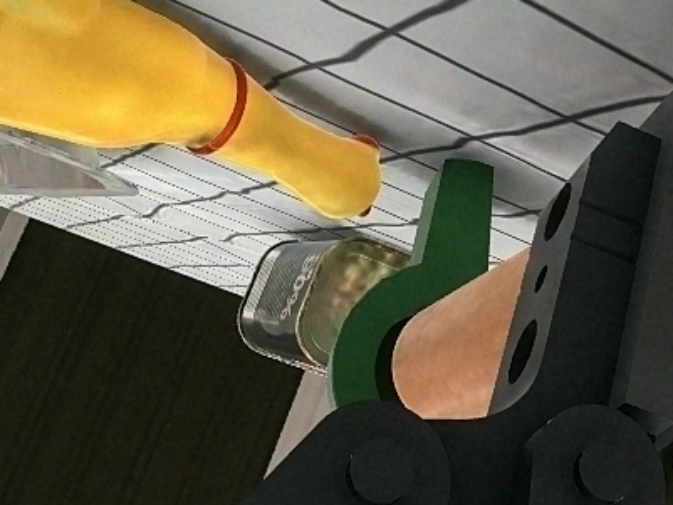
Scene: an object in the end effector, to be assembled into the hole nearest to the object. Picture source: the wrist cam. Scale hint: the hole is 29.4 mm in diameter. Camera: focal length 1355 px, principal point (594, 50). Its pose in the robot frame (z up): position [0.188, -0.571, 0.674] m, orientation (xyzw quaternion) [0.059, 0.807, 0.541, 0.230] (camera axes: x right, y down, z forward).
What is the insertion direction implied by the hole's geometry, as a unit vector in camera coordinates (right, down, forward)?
[-0.21, 0.25, 0.94]
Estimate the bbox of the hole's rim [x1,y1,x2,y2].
[374, 303, 505, 437]
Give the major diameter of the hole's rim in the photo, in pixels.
135
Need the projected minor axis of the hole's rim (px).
130
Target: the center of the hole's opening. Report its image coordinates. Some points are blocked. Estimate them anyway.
(441, 369)
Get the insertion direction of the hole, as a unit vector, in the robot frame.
[0.56, 0.83, 0.00]
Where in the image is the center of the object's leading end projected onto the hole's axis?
(453, 365)
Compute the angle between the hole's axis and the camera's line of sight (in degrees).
6
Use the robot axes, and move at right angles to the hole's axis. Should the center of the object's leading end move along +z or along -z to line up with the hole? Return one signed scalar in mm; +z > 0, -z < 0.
-0.1
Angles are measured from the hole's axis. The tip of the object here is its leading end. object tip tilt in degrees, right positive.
-8
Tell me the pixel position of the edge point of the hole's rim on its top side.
(442, 302)
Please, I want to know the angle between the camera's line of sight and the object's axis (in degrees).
16
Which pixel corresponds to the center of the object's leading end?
(452, 365)
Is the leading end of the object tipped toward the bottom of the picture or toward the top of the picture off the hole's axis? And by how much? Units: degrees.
4° down
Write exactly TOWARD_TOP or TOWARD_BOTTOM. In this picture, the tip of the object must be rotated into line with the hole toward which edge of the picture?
TOWARD_TOP
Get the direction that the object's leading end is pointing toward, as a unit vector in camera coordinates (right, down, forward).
[-0.35, 0.31, 0.88]
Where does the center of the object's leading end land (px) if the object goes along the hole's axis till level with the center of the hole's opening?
(440, 369)
